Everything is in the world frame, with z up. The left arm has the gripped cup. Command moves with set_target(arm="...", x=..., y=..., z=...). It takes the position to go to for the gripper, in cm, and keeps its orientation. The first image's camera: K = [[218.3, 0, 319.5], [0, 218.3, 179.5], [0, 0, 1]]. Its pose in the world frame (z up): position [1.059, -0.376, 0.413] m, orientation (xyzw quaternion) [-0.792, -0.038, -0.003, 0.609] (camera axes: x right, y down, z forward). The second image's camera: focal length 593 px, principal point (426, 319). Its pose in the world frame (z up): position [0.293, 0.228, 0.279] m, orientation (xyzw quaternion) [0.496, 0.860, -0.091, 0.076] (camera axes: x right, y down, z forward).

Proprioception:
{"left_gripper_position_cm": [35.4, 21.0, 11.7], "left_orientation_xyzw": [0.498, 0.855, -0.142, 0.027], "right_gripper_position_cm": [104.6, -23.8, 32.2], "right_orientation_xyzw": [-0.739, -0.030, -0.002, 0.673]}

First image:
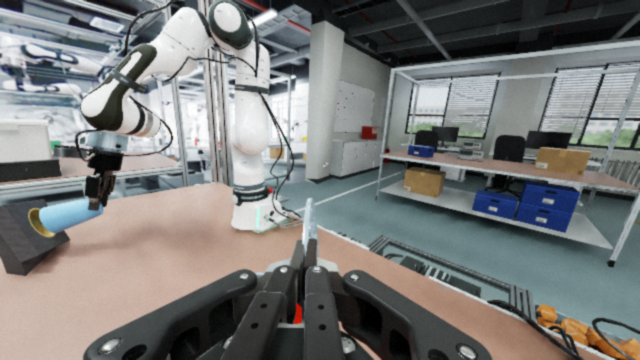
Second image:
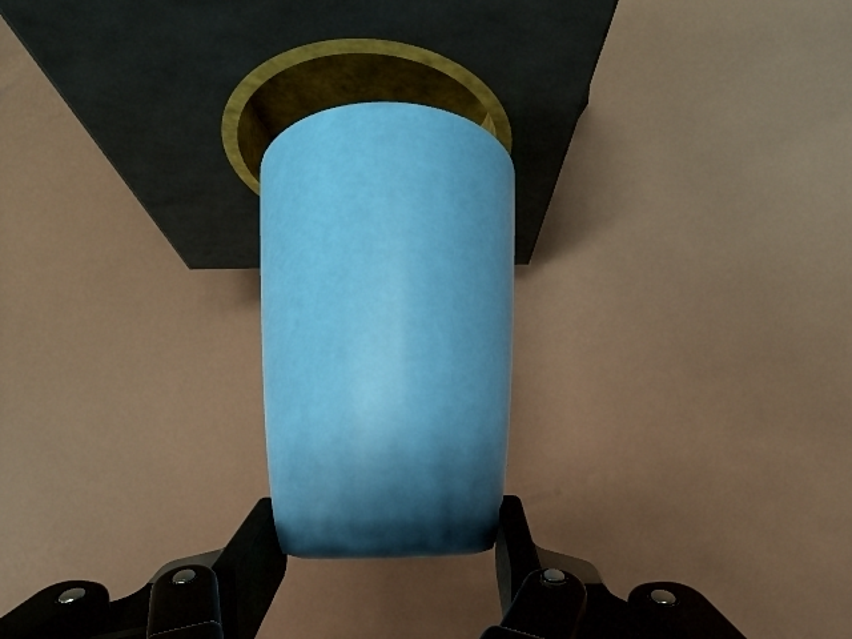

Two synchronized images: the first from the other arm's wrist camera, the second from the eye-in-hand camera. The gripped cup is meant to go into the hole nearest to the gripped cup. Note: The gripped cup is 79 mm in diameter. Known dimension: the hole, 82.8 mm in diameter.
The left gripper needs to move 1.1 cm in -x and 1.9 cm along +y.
set_target(arm="left", x=34.3, y=22.9, z=11.7)
